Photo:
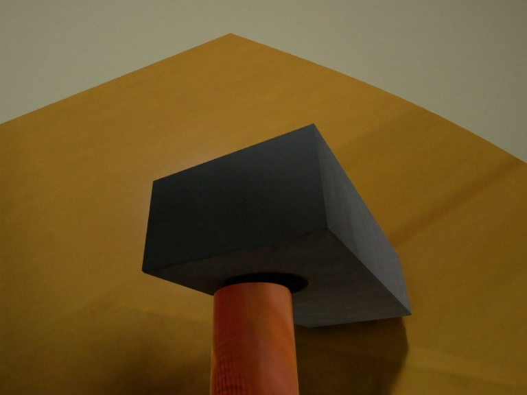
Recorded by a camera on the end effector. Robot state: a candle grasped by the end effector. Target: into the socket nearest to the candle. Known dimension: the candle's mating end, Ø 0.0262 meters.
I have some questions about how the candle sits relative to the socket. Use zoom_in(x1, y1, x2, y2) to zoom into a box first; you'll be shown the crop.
zoom_in(160, 215, 340, 395)
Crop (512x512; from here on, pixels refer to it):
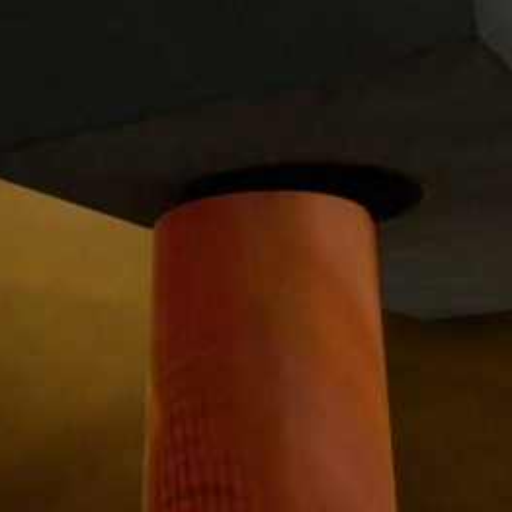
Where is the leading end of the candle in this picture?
[262, 225]
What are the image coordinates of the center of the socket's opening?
[300, 201]
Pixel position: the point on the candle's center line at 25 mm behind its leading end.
[270, 460]
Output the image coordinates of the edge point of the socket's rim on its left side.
[175, 206]
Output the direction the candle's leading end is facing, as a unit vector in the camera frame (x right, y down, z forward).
[-0.05, -0.85, 0.52]
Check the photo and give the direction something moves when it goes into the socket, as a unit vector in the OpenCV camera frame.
[-0.04, -0.88, 0.48]
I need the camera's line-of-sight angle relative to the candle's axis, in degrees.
74 degrees
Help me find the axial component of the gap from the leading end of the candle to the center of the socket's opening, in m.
0.0019 m
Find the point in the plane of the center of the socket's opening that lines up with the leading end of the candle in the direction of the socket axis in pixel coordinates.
[262, 208]
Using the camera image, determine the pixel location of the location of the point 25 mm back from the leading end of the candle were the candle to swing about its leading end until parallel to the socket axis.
[268, 461]
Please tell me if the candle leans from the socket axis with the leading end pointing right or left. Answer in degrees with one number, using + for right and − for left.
-1
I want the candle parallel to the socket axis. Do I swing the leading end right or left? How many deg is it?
Right, 1 degree
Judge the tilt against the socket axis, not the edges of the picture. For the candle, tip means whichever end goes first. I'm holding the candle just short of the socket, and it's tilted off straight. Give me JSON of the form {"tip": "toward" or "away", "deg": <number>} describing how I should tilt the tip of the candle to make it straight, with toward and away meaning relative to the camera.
{"tip": "toward", "deg": 3}
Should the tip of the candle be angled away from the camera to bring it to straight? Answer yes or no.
no
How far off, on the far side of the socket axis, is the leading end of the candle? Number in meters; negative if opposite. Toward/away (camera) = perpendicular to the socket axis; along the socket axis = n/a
0.0027
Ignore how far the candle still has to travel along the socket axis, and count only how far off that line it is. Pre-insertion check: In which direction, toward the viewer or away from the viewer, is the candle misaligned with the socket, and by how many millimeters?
Away from the viewer, 2.7 mm
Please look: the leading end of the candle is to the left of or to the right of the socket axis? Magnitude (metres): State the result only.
Left, 0.0045 m
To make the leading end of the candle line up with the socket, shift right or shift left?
Right
